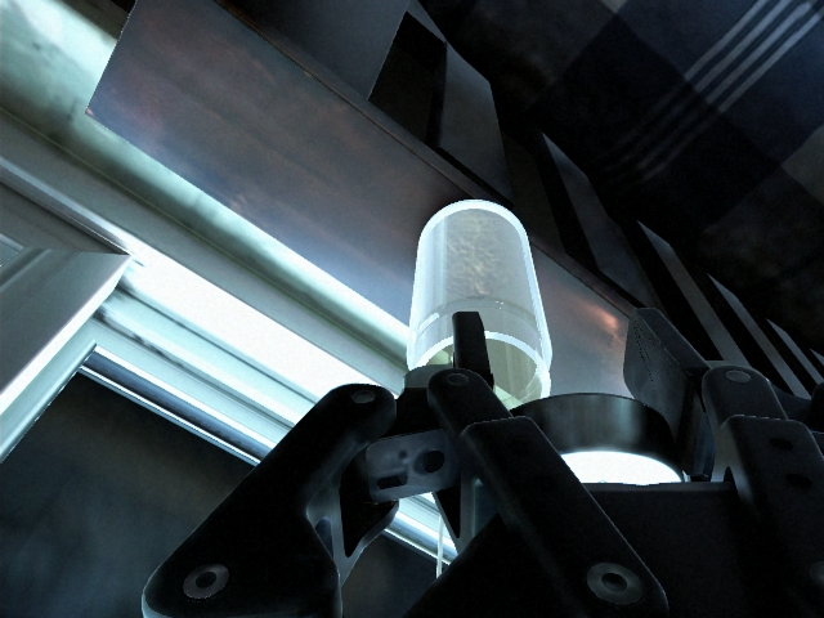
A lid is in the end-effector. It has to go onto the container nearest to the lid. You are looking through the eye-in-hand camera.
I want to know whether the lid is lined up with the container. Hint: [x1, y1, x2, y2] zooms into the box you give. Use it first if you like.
[320, 178, 760, 618]
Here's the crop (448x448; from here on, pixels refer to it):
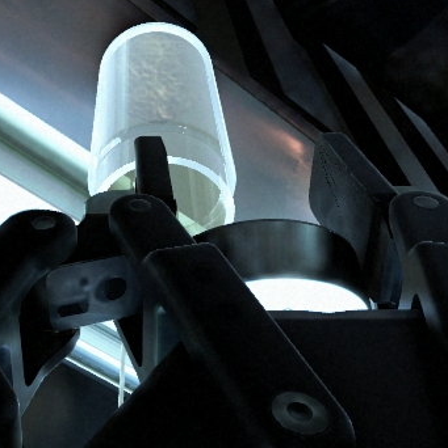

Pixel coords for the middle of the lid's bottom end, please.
(255, 271)

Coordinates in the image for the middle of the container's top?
(163, 214)

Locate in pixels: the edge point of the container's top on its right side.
(235, 205)

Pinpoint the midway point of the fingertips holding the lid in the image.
(235, 168)

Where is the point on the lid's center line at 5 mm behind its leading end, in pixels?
(259, 291)

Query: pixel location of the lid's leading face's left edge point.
(160, 279)

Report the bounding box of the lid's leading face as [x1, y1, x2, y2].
[159, 217, 356, 313]

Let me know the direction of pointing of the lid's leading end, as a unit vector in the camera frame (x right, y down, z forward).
[0.02, -0.75, 0.66]

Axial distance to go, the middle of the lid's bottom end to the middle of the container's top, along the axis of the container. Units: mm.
26.7 mm

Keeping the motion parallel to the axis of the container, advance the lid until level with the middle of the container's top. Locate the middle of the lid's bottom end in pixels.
(239, 199)

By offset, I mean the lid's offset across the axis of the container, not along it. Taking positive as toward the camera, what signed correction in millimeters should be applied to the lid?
-2.0 mm

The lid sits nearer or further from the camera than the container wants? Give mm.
Nearer, 2.0 mm.

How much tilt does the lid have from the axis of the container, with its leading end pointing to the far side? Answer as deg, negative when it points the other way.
-17
